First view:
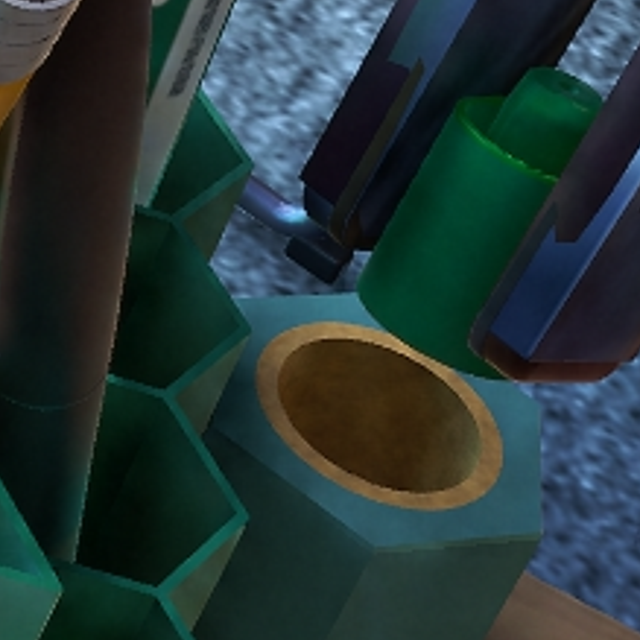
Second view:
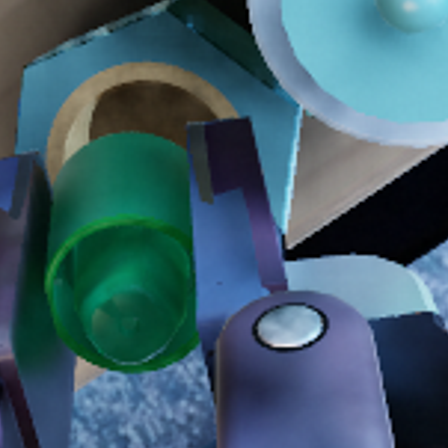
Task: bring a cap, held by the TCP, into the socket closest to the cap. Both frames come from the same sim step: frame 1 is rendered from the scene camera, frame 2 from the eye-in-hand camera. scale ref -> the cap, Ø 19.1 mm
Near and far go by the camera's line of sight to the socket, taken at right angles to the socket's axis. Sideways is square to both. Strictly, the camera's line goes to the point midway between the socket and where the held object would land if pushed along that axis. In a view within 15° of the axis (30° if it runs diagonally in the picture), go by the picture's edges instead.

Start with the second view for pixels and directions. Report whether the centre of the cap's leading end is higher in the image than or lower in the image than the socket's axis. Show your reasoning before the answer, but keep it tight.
Leading end at (132, 209), socket at (147, 165)
Gap along the axis ≈ 11.4 mm
Pushed straight in, it lands at (147, 186)
Its miss has a component of 20.6 px toward the bottom of the picture
Scale that way ≈ 7.99 px/mm
Offset = 20.6 / 7.99 = 2.6 mm
Answer: lower
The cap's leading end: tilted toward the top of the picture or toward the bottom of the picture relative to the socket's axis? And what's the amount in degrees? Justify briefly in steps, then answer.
Leading end at (132, 209)
20 mm back along its center line: (130, 292)
If it were straight, that would be at (100, 258)
The difference has a component of 34.0 px toward the bottom of the picture
At about 9.78 px/mm, that's 34.0 / 9.78 = 3.5 mm
Its rear end leans asin(3.5 / 20) = 10° that way, so its leading end points toward the top of the picture
Answer: up, 10°
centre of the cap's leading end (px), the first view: (445, 325)
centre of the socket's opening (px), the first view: (380, 414)
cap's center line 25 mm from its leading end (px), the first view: (560, 103)
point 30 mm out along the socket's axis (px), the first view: (502, 182)
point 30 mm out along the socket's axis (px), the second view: (103, 229)
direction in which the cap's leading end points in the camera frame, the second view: [0.09, -0.25, 0.96]
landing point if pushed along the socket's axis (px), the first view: (400, 410)
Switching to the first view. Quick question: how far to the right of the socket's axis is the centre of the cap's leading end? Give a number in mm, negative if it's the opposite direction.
+1.6
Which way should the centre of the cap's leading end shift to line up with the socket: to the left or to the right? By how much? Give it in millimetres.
left, 1.6 mm
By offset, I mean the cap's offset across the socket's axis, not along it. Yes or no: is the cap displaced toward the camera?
No
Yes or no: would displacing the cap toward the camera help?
Yes
